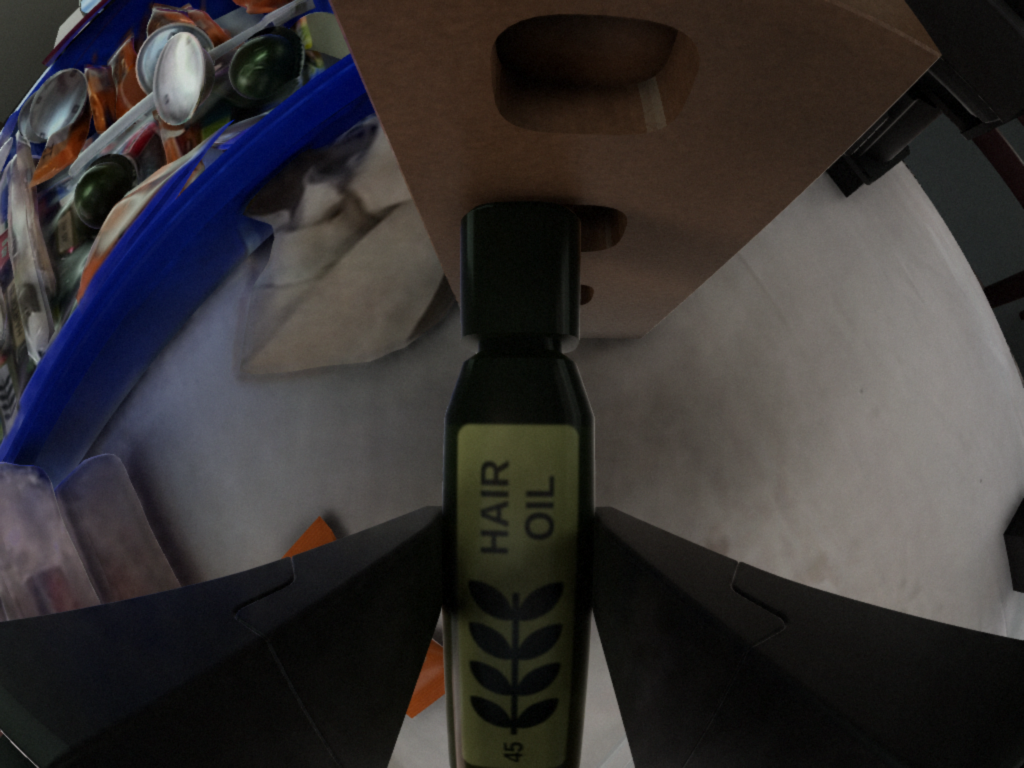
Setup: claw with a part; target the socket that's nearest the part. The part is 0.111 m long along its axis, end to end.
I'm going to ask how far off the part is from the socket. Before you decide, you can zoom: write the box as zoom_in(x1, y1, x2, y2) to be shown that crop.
zoom_in(190, 30, 780, 620)
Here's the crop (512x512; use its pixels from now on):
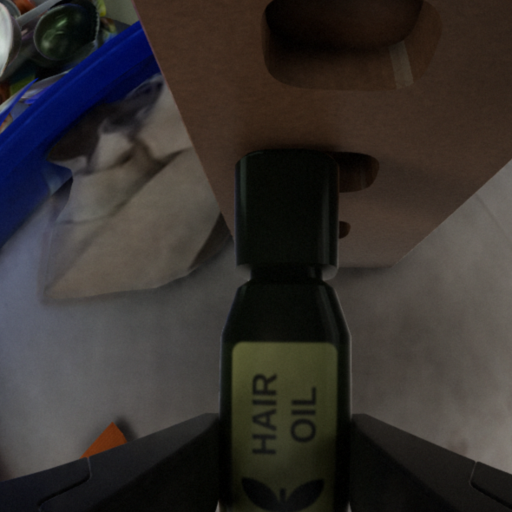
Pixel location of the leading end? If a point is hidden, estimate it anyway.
(287, 167)
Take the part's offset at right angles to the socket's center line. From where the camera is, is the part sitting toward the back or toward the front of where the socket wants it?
front
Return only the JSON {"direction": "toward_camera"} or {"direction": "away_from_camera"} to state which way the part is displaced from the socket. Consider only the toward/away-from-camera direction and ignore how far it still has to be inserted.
{"direction": "toward_camera"}
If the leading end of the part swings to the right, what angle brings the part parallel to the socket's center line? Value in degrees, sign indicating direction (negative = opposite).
0
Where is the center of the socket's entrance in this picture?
(324, 174)
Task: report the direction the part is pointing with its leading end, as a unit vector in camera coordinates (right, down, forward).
[0.01, -0.99, 0.12]
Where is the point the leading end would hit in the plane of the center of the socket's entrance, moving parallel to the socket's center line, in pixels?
(287, 162)
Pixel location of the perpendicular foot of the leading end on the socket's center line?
(325, 178)
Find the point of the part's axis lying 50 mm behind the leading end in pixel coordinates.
(285, 394)
